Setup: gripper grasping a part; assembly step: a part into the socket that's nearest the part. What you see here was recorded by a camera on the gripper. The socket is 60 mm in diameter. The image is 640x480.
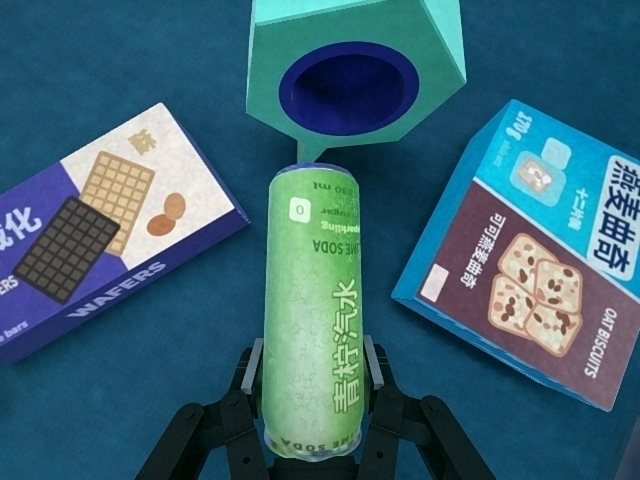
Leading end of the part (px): (314, 179)
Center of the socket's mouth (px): (347, 100)
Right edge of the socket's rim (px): (403, 98)
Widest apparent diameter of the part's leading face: 79 px
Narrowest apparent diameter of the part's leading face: 31 px
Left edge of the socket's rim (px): (291, 101)
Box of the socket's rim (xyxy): [291, 54, 405, 130]
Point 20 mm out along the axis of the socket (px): (347, 134)
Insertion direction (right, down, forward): [0.00, -0.99, 0.16]
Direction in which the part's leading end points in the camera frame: [0.00, -0.98, 0.17]
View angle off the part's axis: 68°
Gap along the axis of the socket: 3.12 cm
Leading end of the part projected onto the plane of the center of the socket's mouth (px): (314, 134)
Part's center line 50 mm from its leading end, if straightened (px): (314, 257)
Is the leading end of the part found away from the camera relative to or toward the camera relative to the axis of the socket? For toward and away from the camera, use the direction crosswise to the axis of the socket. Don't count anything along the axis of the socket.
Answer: Away
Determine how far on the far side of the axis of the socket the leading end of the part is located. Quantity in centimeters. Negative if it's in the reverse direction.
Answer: 3.35
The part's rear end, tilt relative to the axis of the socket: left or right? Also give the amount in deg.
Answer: 0°
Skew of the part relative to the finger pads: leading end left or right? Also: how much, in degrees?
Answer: Right, 1°
